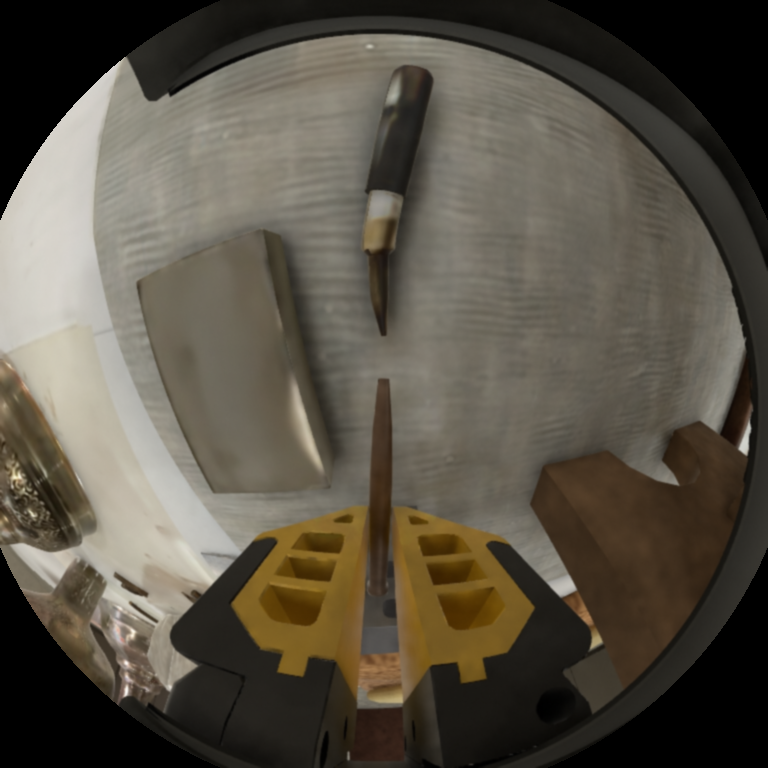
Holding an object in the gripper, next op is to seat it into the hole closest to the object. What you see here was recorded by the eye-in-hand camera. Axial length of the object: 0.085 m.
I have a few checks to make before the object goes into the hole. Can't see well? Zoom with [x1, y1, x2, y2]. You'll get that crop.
[320, 550, 430, 660]
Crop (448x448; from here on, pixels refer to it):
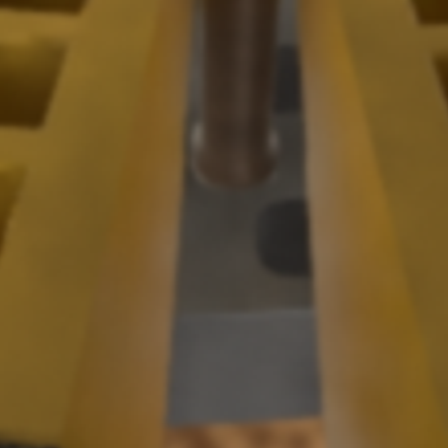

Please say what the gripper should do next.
Swing the object's back end 9° toward the camera, pivoting on its leading end. Move the object 7.3 mm right. Then push it straight in.

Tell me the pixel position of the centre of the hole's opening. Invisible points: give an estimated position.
[301, 237]

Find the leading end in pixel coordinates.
[234, 162]

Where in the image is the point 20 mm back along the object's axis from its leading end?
[238, 38]

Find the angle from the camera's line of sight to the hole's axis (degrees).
23°

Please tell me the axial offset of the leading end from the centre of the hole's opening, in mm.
20.4 mm

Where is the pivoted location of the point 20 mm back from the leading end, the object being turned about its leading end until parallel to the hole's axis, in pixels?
[235, 64]

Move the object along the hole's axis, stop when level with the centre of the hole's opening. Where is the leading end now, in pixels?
[234, 236]

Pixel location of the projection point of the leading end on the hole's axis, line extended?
[310, 162]
